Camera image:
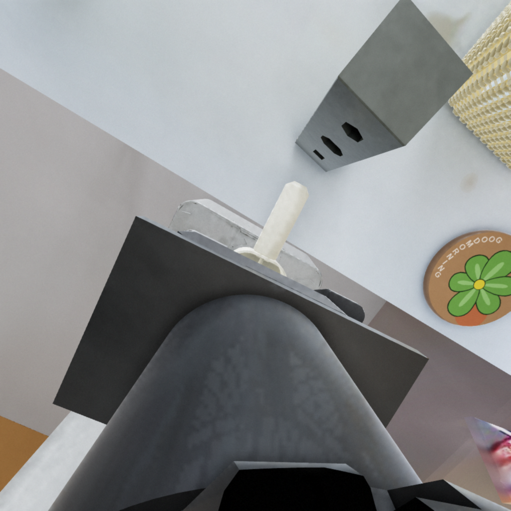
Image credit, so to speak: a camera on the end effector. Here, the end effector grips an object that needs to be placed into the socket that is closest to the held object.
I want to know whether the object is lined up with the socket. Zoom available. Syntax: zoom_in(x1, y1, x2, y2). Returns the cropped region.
zoom_in(200, 130, 390, 320)
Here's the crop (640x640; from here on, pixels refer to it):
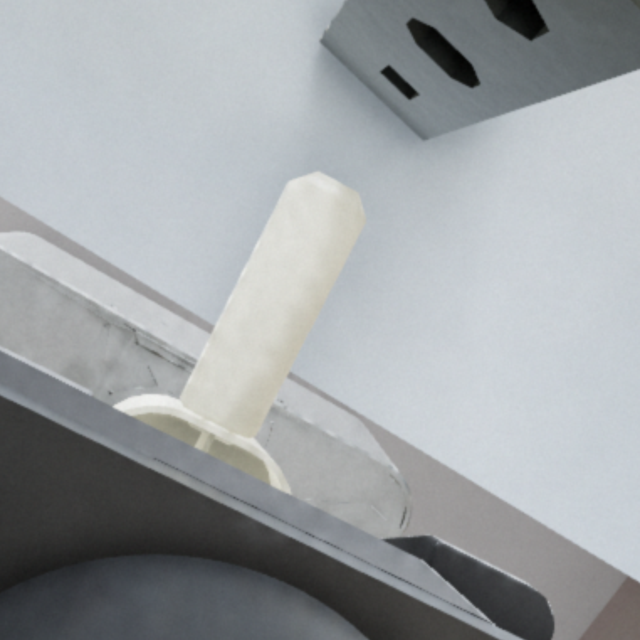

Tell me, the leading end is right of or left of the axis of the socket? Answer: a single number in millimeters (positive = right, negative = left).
0.7

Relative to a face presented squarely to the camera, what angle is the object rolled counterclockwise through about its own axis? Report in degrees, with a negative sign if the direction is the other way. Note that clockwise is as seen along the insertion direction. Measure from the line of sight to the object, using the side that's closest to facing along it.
-8

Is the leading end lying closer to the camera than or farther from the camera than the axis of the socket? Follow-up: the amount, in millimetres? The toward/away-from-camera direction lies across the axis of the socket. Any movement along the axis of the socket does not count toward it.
0.0 mm

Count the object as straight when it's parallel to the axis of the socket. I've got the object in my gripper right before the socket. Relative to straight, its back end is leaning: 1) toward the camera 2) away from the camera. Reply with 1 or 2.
1

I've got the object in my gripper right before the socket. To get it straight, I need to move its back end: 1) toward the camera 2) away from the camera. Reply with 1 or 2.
2
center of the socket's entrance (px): (443, 53)
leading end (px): (335, 183)
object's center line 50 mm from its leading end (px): (221, 407)
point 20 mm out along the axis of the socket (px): (370, 138)
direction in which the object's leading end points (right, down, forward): [0.45, -0.89, -0.10]
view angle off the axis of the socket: 73 deg
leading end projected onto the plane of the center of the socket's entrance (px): (445, 56)
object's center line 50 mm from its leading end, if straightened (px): (173, 371)
